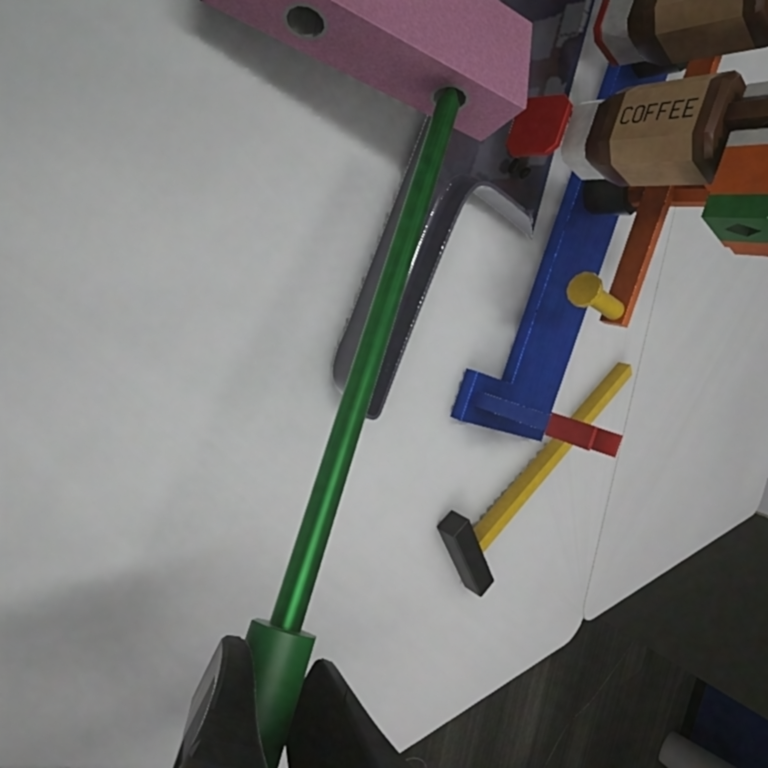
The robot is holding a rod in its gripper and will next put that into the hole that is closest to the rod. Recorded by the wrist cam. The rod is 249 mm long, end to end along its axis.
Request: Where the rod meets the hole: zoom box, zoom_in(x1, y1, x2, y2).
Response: zoom_in(410, 10, 540, 140)
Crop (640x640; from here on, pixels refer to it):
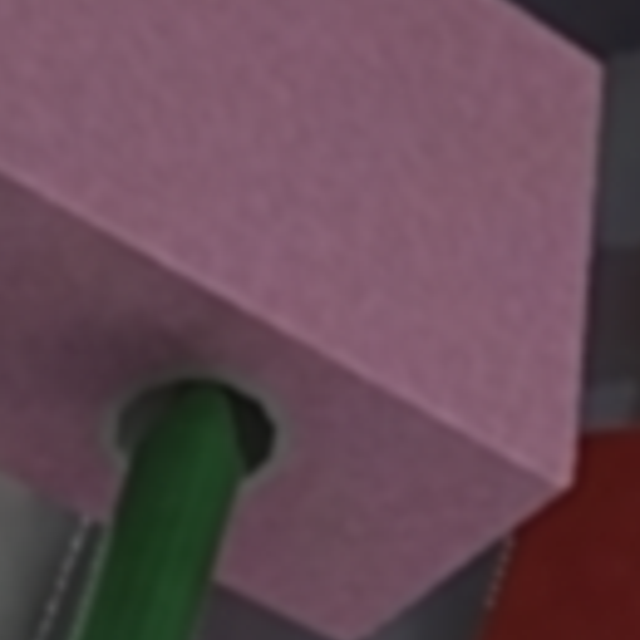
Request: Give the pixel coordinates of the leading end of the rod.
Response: (208, 399)
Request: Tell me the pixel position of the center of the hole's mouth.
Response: (195, 436)
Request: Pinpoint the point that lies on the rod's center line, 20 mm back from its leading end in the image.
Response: (151, 582)
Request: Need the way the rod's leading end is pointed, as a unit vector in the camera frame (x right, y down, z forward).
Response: [0.27, -0.90, 0.34]
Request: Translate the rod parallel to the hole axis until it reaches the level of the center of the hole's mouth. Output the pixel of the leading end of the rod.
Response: (212, 365)
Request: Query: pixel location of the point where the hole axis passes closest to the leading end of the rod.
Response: (192, 468)
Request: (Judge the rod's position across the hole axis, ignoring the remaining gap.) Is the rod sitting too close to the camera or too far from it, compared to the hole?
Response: Too close
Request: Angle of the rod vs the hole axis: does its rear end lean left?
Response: Yes
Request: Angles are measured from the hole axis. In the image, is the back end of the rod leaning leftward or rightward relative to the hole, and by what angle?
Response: Leftward, 9°
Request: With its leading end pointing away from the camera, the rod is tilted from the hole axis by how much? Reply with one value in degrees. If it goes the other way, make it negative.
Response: 10
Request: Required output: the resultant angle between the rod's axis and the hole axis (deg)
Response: 14°
